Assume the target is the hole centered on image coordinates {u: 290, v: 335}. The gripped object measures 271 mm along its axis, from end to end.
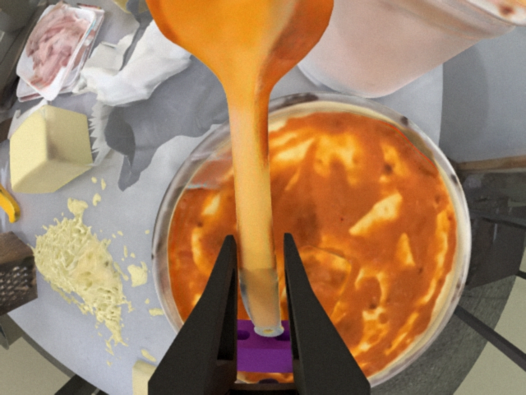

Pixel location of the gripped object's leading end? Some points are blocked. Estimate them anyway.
(269, 335)
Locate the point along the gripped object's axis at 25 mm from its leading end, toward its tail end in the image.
(267, 321)
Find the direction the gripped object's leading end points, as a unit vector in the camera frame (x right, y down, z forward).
[0.09, 0.84, 0.54]
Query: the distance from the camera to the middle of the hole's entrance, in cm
19.8 cm
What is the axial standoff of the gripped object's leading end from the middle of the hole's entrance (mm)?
3
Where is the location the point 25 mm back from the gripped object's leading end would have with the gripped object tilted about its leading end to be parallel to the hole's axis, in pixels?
(267, 316)
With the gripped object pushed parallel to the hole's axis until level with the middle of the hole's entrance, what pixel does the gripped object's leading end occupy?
(270, 337)
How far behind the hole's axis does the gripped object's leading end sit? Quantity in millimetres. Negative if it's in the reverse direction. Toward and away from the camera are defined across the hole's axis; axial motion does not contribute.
0
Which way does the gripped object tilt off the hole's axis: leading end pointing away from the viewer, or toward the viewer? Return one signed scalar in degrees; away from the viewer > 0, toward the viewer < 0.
+9
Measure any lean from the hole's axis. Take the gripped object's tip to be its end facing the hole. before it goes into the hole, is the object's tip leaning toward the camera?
no
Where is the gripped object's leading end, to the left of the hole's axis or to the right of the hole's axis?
left
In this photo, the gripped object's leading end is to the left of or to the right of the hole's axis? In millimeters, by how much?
16 mm left
